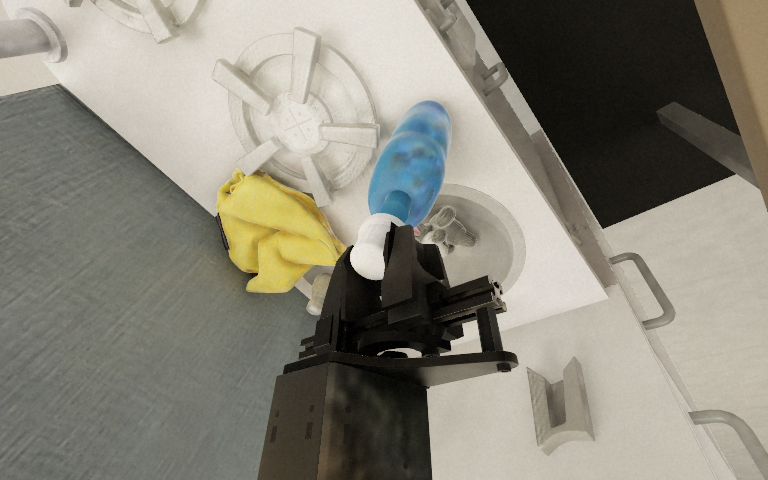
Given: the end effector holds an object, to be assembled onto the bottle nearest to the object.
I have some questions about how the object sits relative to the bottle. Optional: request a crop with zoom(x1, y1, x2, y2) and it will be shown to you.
zoom(330, 160, 460, 290)
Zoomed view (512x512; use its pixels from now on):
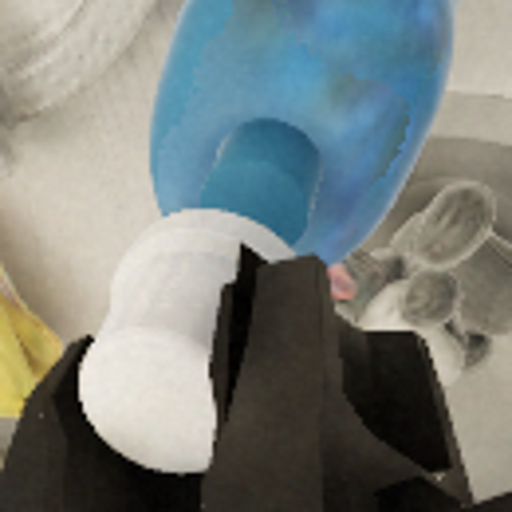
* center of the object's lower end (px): [219, 297]
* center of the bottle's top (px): [253, 210]
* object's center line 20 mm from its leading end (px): [169, 388]
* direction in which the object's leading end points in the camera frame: [0.29, -0.53, 0.80]
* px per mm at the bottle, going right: 7.2
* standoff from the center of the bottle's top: 20 mm
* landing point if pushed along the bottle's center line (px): [251, 213]
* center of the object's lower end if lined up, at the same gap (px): [222, 294]

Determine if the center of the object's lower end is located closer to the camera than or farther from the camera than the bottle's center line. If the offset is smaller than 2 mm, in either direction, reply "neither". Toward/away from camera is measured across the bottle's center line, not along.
neither

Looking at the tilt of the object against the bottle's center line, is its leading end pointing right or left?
right

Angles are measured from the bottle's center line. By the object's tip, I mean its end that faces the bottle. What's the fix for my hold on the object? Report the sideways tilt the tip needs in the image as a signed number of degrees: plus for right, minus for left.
-5°
